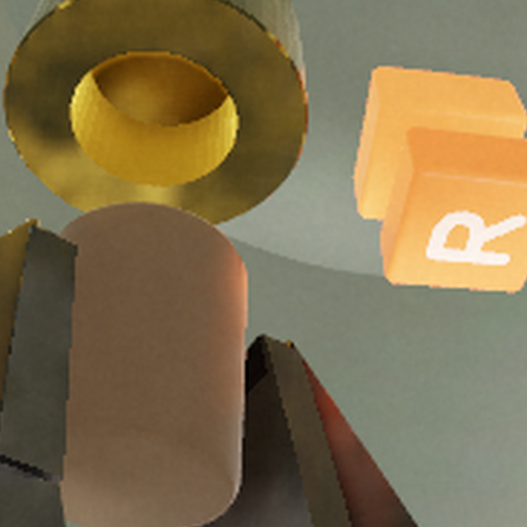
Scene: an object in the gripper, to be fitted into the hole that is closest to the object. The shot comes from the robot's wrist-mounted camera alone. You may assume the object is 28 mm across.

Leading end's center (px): (146, 270)
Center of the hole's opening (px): (153, 122)
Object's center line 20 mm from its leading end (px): (129, 389)
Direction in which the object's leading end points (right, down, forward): [0.12, -0.76, 0.64]
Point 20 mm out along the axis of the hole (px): (139, 198)
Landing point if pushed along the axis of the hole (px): (168, 124)
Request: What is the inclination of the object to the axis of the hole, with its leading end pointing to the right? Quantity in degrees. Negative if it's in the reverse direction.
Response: 0
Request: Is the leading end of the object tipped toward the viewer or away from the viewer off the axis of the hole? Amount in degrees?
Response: 1° toward
